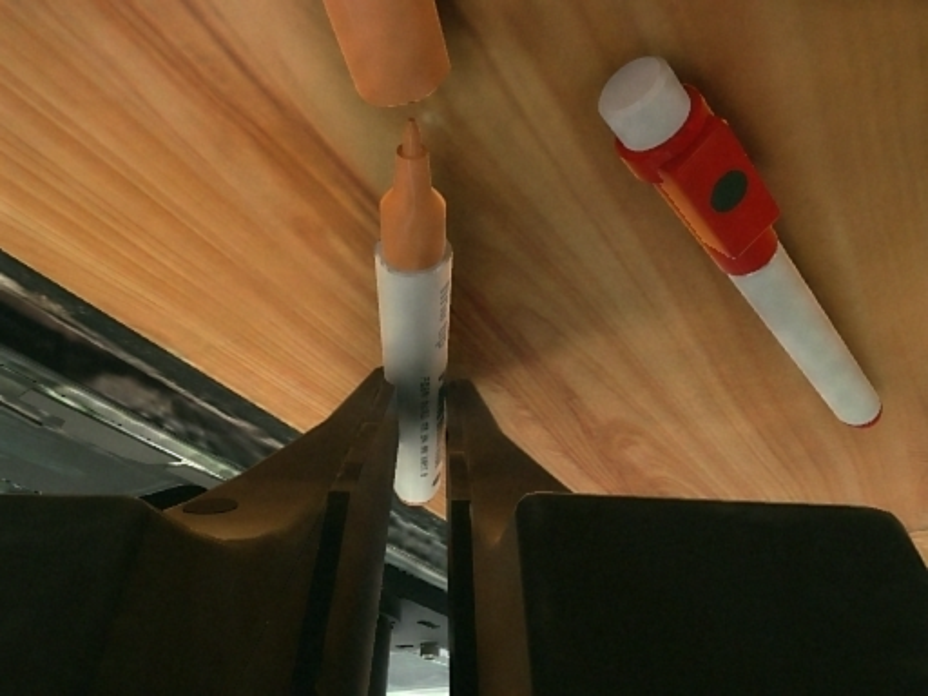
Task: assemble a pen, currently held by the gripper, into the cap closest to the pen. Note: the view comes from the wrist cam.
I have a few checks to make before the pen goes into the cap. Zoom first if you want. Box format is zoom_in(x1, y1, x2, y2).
zoom_in(260, 0, 550, 290)
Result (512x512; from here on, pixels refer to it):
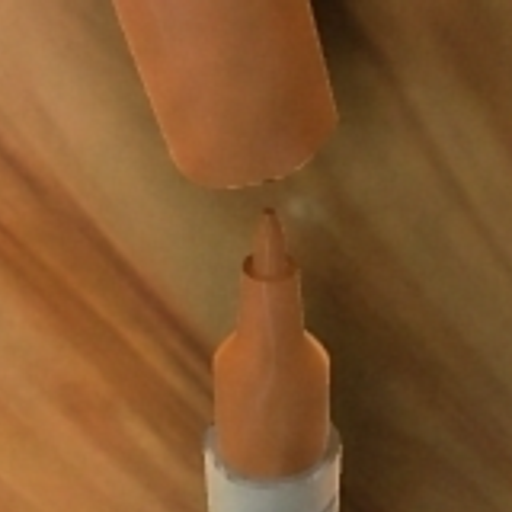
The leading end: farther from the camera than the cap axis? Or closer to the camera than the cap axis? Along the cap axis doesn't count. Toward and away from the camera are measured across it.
Closer
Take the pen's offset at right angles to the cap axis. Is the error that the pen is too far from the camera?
No
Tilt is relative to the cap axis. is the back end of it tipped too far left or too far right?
left
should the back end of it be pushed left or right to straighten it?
right
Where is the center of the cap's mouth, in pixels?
[255, 140]
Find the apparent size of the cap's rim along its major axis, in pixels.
145 px
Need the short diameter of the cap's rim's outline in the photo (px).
78 px
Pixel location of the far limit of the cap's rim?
[243, 103]
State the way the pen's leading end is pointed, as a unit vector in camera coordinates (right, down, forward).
[0.05, -0.60, -0.79]
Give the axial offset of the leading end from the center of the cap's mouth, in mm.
4.7 mm
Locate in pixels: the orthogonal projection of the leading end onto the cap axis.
[272, 193]
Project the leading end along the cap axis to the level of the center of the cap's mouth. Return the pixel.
[251, 157]
